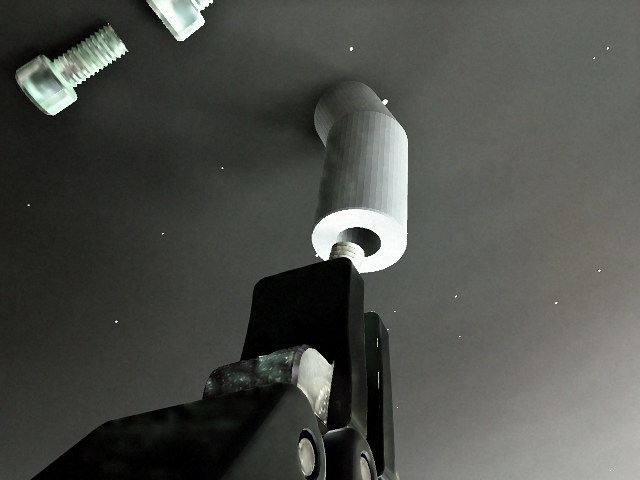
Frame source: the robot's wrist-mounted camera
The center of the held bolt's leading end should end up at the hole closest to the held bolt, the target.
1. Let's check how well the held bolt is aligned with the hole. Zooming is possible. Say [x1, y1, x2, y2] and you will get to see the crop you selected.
[310, 170, 410, 270]
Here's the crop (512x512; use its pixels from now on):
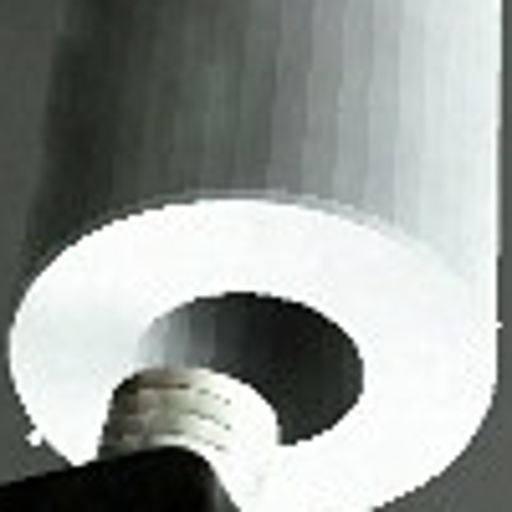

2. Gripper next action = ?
Swing the held bolt's tail end 7° right and 4° to the near side, pivoting on its leading end. Shift the held bolt 2.2 mm right and 2.1 mm to the far side. Then slide it straight in.
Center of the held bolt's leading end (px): (193, 420)
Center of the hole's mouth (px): (248, 372)
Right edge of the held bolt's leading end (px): (278, 437)
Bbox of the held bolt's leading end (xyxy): [108, 365, 278, 473]
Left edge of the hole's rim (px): (131, 361)
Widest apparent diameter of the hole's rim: 235 px
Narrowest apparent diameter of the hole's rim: 156 px
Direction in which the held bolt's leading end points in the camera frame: [0.23, -0.77, 0.60]
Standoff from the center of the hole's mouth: 5.0 mm
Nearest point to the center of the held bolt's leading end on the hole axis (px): (241, 455)
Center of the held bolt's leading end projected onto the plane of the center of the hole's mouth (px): (201, 337)
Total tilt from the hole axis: 8°
